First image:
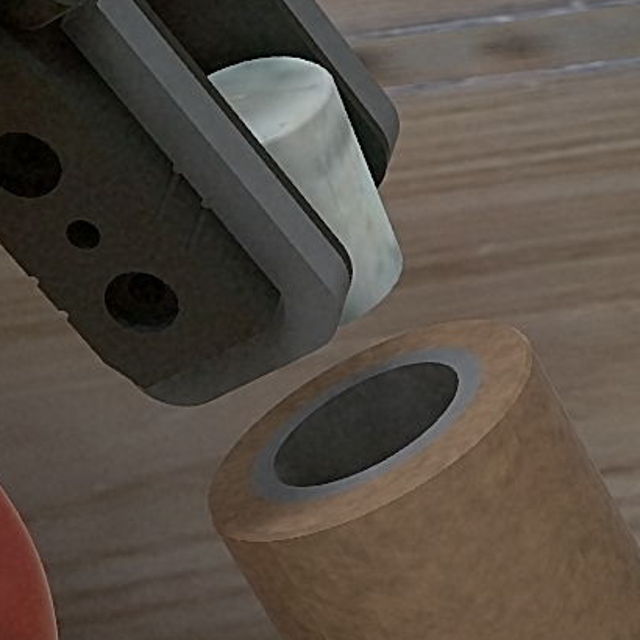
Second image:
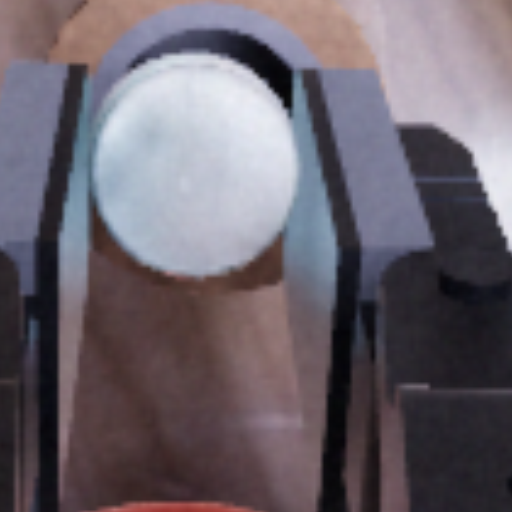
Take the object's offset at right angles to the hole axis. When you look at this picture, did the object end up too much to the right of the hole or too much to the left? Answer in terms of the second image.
left
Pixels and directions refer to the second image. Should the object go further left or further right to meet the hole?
right
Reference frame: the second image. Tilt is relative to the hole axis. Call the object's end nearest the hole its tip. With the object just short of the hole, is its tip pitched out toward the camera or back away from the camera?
Back away from the camera
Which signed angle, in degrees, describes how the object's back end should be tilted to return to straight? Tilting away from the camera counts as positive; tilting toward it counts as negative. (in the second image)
+15°
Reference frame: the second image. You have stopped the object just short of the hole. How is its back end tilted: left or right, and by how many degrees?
Right, 2°
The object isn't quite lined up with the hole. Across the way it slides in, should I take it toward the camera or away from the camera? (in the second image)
away
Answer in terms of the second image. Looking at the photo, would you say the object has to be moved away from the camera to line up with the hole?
Yes
